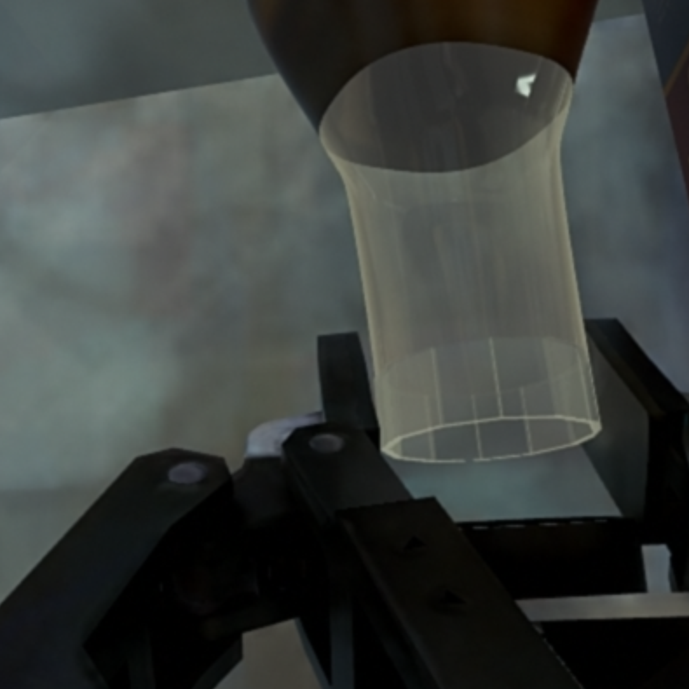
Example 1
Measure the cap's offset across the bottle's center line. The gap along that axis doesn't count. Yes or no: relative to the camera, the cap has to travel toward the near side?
No

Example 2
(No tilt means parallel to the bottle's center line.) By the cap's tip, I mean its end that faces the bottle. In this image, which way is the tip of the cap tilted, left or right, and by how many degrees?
Right, 2 degrees

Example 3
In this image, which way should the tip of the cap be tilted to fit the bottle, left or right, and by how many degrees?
Left, 2 degrees

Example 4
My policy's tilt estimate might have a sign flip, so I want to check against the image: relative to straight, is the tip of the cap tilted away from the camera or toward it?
The tip is tilted toward the camera.

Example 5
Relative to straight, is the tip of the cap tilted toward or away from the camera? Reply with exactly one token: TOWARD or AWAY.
TOWARD

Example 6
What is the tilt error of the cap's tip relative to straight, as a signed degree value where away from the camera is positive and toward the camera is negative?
-8°
